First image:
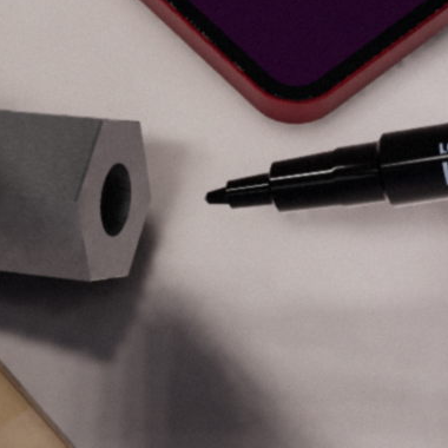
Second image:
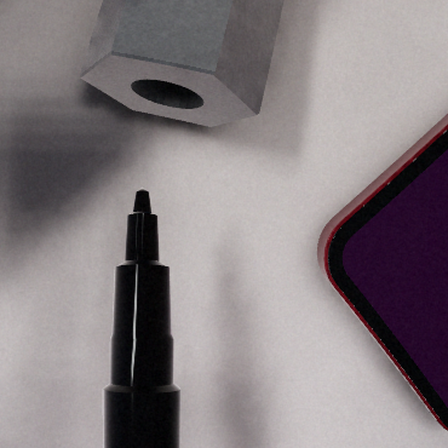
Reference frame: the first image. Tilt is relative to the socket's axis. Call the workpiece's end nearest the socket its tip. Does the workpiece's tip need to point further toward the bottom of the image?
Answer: No
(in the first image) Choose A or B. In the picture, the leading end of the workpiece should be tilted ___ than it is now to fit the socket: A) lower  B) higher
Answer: B
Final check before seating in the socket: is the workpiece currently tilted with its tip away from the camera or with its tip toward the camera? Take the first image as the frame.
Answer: It is tilted with its tip 4° toward the camera.
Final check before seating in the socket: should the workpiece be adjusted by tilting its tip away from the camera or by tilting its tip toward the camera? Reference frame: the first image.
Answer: It should be adjusted by tilting its tip 4° away from the camera.
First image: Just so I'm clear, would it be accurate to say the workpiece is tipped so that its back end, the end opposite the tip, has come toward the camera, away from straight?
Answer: No
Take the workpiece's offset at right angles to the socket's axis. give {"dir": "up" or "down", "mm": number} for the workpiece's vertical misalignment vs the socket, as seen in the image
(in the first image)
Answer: {"dir": "up", "mm": 1.9}
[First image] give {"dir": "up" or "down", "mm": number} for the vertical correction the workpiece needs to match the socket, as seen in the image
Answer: {"dir": "down", "mm": 1.9}
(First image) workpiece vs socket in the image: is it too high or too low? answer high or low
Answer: high
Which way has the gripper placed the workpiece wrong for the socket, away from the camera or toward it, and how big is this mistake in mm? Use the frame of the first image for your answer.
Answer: Toward the camera, 3.0 mm.
